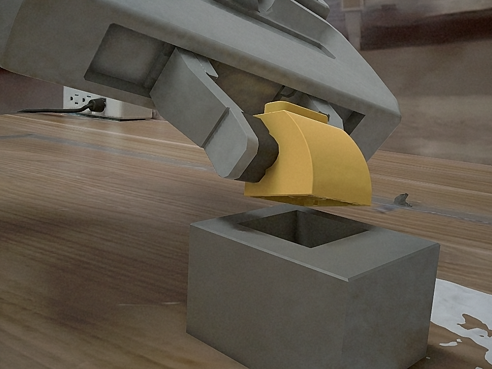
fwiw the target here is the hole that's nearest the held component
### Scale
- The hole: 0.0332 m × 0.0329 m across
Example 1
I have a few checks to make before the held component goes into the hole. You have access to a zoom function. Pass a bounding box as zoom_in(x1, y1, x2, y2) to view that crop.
zoom_in(120, 80, 380, 340)
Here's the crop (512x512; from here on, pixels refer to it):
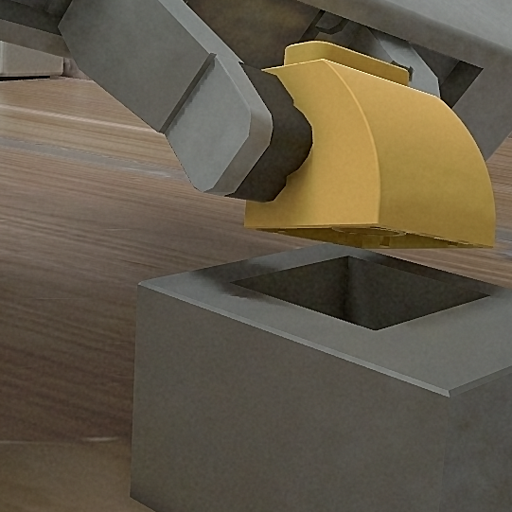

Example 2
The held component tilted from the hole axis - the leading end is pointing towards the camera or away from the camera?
towards

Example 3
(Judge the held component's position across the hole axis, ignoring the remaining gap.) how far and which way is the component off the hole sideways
1 mm right

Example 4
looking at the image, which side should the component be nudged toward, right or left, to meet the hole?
left

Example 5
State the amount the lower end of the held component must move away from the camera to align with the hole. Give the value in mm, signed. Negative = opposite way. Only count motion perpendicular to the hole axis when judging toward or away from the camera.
-2

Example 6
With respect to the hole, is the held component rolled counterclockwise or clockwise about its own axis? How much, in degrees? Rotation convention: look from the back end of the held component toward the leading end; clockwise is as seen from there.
clockwise, 4°

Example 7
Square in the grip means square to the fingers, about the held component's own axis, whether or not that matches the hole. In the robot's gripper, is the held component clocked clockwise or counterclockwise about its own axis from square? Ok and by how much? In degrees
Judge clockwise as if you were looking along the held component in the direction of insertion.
counterclockwise, 1°
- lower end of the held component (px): (368, 238)
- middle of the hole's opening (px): (360, 288)
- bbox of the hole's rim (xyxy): [228, 255, 491, 331]
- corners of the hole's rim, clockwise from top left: (228, 282), (348, 255), (491, 295), (375, 331)
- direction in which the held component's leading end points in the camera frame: [-0.09, 0.99, -0.12]
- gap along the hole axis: 9 mm
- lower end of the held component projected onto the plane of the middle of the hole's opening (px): (364, 286)
